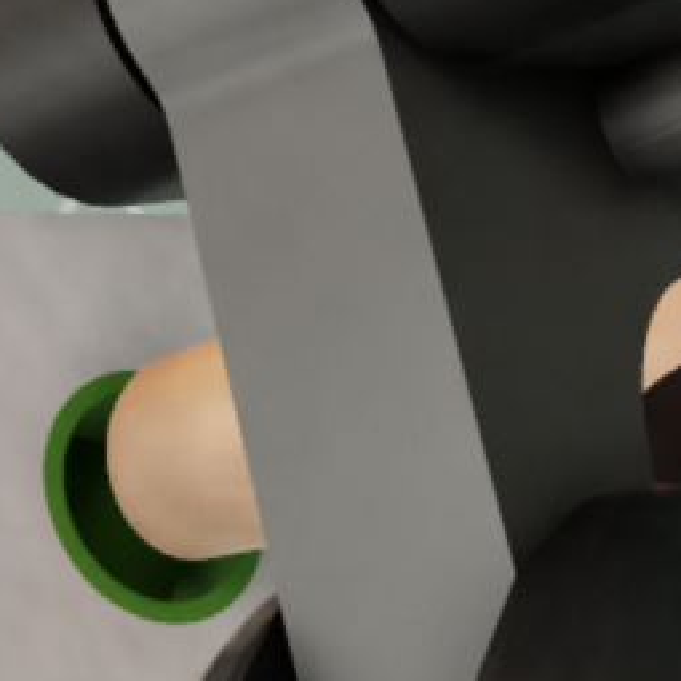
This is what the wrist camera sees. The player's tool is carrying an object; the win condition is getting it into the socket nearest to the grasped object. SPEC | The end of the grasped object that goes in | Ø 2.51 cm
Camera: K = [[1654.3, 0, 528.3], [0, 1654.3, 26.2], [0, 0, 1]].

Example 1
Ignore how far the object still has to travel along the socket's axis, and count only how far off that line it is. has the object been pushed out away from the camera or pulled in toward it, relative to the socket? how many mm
pushed out away from the camera, 1.1 mm

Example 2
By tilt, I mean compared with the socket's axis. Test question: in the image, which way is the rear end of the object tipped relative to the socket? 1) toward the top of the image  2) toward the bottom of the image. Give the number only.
2

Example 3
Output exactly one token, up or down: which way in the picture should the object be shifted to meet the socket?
down

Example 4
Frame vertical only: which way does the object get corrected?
Toward the bottom
